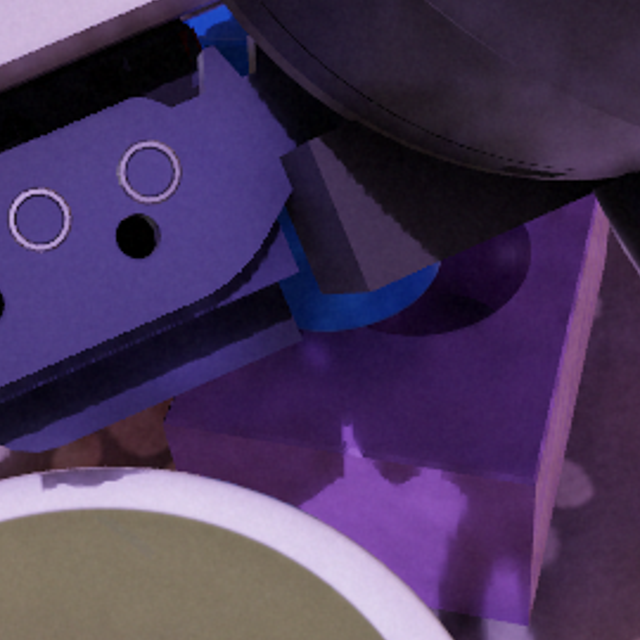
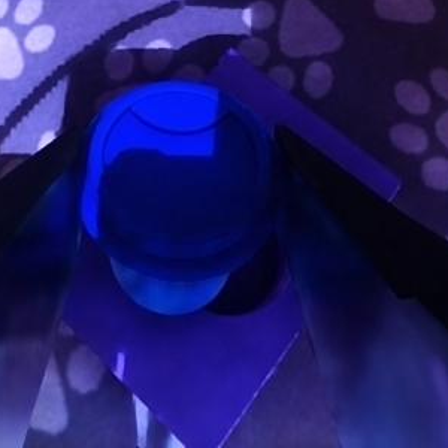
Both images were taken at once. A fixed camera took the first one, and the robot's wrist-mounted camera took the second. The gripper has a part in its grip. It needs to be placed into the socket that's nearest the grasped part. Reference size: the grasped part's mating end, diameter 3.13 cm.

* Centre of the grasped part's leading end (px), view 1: (347, 280)
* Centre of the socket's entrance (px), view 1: (419, 253)
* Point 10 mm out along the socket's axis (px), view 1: (417, 205)
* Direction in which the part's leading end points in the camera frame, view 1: [0.25, 0.76, 0.60]
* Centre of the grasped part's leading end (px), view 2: (170, 252)
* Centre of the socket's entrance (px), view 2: (227, 237)
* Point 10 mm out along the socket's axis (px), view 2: (232, 231)
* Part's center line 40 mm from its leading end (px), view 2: (178, 168)
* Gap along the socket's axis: 5.2 mm
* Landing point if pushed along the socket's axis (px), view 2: (170, 254)
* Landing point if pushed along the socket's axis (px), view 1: (350, 304)
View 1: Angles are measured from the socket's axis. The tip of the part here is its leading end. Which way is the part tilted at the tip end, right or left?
Right
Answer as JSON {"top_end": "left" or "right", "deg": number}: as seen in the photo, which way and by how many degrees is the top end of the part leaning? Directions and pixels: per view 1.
{"top_end": "left", "deg": 5}
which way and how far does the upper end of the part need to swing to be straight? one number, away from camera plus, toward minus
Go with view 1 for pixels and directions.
-14°
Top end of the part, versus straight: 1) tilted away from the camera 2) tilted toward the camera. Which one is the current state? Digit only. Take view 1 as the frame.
1
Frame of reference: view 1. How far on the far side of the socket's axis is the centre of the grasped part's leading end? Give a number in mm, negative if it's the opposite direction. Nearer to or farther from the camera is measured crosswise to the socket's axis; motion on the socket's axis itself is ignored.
-9.1
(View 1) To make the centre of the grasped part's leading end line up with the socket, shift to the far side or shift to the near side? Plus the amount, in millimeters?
Far side, 9.1 mm
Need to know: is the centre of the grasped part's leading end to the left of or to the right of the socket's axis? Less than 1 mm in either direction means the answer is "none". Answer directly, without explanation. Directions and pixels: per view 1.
Left
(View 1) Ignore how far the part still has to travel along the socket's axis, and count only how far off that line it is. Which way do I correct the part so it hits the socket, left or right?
right
